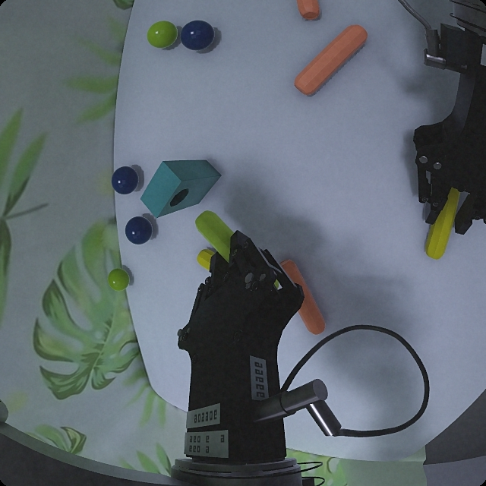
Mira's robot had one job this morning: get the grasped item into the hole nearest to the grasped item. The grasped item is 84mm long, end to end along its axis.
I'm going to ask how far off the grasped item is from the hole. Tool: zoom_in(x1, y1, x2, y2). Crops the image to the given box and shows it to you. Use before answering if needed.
zoom_in(140, 170, 240, 270)
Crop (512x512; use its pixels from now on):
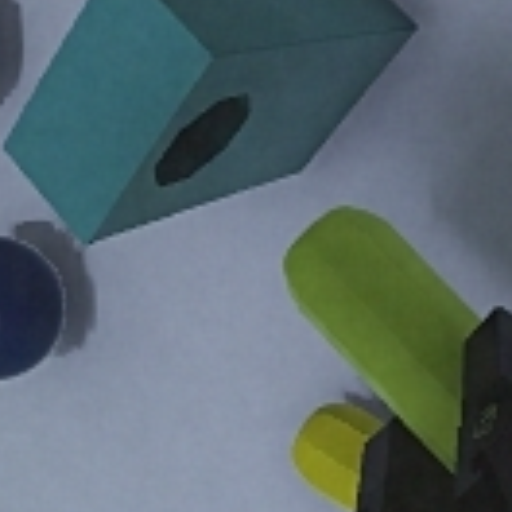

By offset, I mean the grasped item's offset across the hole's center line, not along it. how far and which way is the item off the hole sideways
3 mm right

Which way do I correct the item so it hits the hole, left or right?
left
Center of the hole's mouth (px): (203, 140)
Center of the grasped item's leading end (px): (313, 235)
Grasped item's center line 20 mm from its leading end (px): (399, 325)
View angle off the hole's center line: 70°
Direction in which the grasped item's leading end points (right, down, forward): [-0.69, -0.72, 0.02]
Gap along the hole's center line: 23 mm
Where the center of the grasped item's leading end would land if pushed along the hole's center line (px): (220, 134)
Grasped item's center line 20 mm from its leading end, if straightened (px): (398, 326)
